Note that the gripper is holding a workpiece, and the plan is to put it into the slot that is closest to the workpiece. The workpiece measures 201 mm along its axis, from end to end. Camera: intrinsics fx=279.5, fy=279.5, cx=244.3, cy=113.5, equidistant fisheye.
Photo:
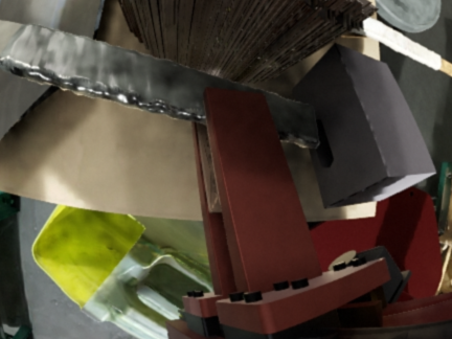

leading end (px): (314, 127)
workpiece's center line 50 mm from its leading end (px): (206, 97)
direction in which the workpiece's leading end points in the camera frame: [0.91, 0.25, 0.34]
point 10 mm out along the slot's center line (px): (304, 142)
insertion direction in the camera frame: [0.89, 0.12, 0.45]
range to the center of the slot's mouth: 12.7 cm
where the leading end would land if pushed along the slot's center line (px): (321, 128)
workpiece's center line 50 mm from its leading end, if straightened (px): (207, 114)
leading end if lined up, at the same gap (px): (315, 143)
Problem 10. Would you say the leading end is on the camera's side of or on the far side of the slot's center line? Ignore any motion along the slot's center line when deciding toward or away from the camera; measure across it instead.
far side
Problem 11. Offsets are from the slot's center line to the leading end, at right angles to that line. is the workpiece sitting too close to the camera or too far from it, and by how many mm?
too far from the camera, 1.1 mm
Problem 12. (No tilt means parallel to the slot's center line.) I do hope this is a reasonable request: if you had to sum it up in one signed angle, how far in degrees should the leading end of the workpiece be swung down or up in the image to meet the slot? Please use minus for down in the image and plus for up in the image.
+8°
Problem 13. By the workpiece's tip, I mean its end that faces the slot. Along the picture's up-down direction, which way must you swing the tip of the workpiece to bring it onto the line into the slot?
Upward
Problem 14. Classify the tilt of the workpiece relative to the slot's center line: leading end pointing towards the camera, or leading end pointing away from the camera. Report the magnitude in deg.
towards, 6 degrees
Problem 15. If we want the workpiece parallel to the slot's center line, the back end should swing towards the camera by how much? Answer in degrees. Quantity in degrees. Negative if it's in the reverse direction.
6
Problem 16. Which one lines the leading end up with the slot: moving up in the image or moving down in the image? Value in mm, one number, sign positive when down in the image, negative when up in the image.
7.0
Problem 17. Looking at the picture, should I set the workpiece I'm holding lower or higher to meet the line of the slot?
lower
